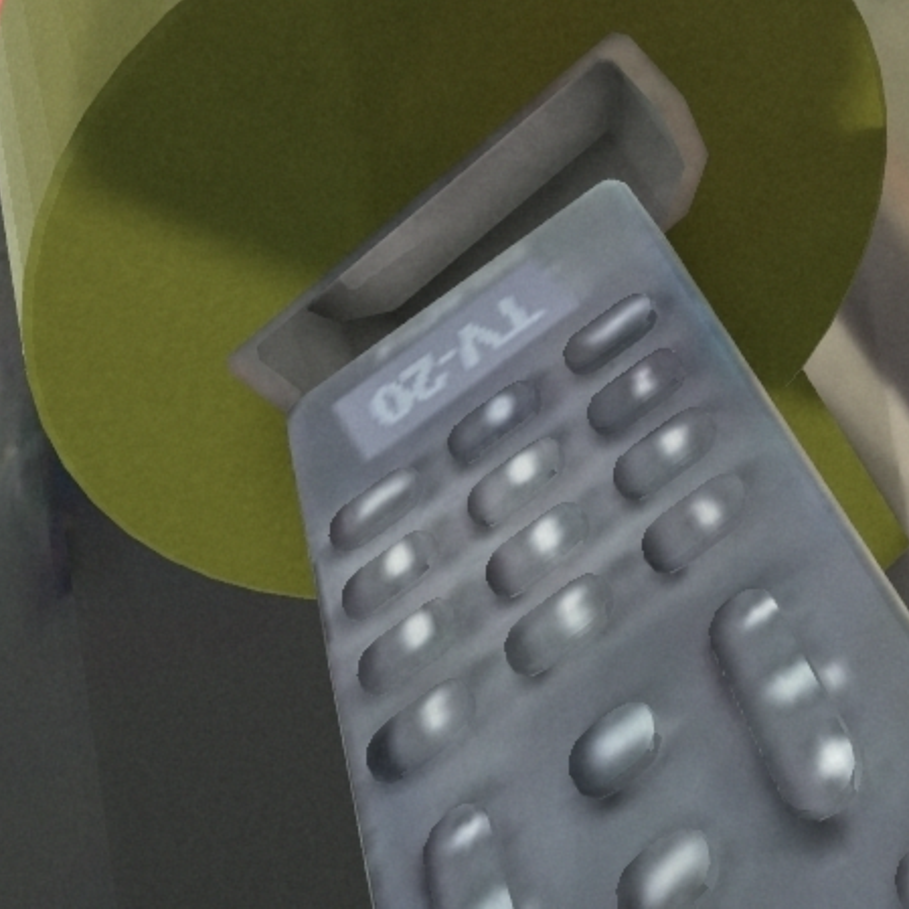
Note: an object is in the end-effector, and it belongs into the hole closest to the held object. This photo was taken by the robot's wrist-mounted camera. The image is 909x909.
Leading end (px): (496, 348)
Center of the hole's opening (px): (491, 260)
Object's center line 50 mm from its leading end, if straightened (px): (682, 731)
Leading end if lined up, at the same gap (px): (504, 285)
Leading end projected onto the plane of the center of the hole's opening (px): (484, 322)
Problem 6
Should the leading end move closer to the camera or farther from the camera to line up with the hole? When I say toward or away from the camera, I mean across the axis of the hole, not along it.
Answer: Closer
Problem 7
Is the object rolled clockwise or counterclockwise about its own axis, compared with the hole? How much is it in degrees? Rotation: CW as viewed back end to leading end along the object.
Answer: Clockwise, 6°
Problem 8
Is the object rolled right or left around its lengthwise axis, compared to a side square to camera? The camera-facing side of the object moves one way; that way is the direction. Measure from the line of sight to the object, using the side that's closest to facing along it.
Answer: Left
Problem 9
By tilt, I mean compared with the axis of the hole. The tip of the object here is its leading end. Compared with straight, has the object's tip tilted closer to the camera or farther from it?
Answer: Farther from the camera.
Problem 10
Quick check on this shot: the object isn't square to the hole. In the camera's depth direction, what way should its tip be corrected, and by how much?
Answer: Toward the camera, 10°
